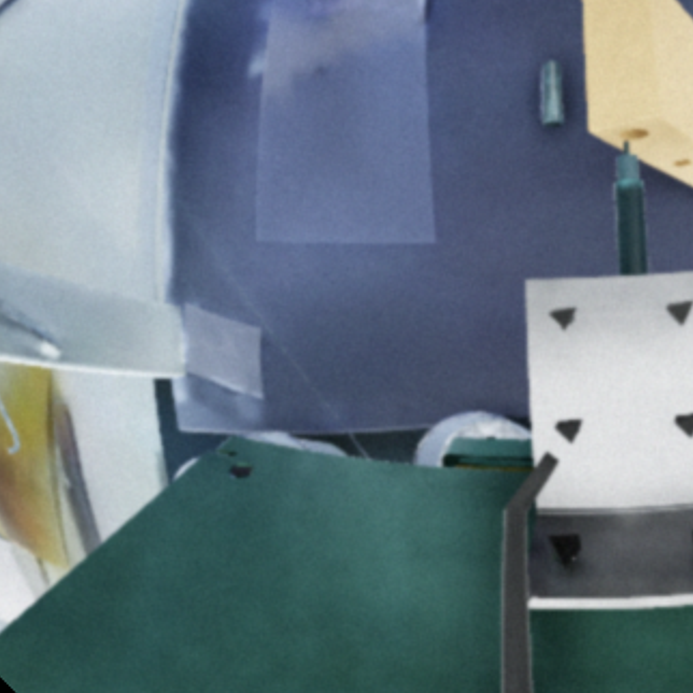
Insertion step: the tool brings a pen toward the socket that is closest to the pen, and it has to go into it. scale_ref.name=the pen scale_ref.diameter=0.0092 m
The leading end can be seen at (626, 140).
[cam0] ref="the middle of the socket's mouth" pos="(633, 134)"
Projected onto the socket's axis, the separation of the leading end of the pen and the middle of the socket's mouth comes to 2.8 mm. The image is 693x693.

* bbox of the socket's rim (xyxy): [618, 129, 649, 139]
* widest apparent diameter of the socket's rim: 31 px
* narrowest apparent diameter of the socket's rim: 10 px
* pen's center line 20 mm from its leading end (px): (629, 201)
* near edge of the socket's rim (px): (633, 129)
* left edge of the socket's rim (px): (618, 135)
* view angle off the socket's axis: 71°
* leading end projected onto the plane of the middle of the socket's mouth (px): (625, 132)
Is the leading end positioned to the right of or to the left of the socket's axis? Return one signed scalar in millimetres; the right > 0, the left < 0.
-2.6
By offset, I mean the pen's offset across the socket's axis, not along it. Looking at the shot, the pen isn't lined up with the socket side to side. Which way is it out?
Left
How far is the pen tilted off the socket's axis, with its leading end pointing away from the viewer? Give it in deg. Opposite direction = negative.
-1
